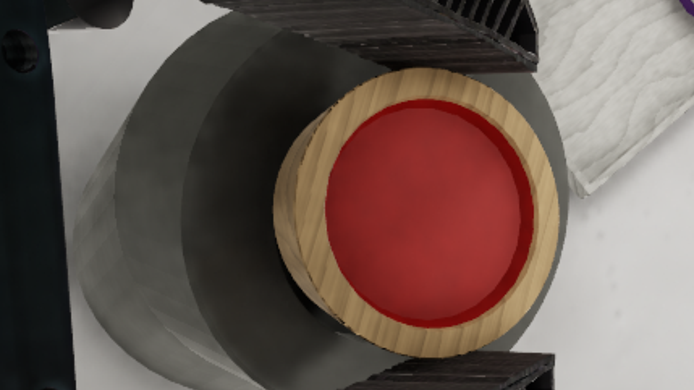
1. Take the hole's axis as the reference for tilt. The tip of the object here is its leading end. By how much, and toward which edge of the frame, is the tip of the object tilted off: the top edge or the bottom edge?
8° toward the bottom edge

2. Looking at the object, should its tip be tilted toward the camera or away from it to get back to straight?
toward

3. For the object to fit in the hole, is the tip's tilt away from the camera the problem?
Yes

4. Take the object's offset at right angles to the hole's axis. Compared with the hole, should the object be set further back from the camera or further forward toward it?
Further back
